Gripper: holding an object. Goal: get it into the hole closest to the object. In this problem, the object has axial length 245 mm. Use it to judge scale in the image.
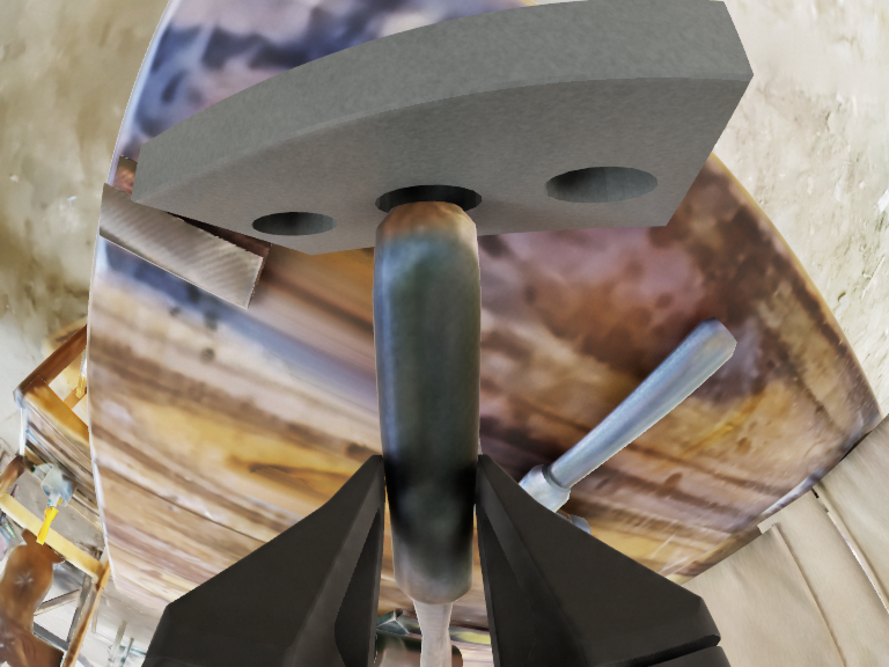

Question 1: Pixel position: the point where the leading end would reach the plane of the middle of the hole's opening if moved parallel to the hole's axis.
(425, 206)
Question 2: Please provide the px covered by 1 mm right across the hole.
3.9
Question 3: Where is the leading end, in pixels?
(425, 210)
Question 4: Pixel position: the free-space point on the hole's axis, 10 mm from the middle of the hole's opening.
(428, 239)
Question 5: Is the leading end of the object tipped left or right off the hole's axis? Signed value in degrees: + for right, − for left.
0
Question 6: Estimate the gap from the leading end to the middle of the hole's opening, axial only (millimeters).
1.0
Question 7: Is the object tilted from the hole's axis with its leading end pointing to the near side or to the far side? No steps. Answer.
near side
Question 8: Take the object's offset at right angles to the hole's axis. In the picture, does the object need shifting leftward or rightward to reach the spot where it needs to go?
It needs shifting rightward.
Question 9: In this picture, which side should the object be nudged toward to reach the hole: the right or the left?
It should be nudged toward the right.
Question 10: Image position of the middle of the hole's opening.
(427, 202)
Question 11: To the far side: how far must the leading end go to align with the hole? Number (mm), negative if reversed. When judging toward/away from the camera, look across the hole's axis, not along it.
-3.2
